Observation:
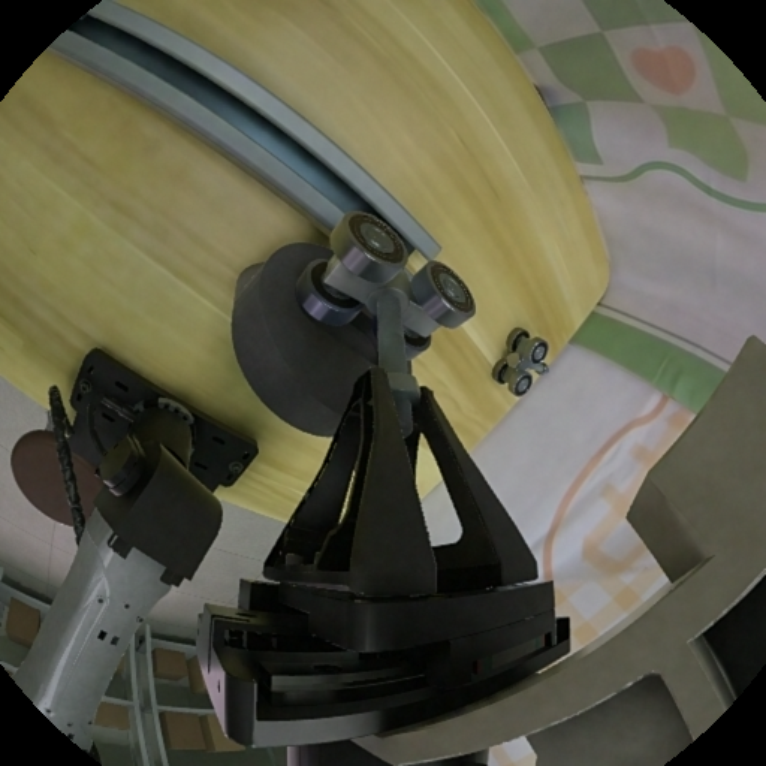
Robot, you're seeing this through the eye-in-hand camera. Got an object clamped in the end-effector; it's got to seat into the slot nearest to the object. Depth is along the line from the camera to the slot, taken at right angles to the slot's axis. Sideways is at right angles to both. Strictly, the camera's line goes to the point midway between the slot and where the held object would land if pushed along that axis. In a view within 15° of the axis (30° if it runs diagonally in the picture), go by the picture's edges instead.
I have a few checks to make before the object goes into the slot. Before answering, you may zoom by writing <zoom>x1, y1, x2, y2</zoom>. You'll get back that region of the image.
<zoom>200, 190, 490, 480</zoom>
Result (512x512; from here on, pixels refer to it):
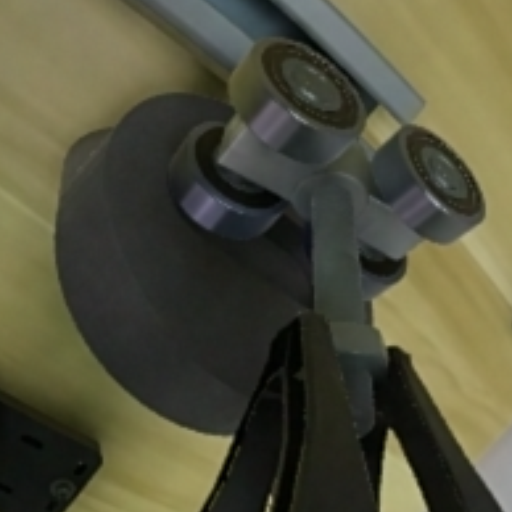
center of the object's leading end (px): [285, 224]
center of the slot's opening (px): [261, 235]
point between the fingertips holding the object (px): [341, 344]
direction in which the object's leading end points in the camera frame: [-0.59, 0.42, 0.69]
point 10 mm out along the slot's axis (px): [281, 221]
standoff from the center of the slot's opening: 20 mm
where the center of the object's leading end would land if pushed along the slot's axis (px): [243, 253]
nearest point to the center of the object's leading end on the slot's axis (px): [302, 206]

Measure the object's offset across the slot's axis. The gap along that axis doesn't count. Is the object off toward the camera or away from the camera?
toward the camera

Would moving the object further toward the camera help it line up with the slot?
No

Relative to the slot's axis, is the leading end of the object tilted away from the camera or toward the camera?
away

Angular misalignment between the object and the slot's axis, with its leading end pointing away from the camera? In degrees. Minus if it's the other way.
7

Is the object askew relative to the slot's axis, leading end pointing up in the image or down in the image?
down
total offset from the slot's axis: 15 mm
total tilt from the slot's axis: 11°
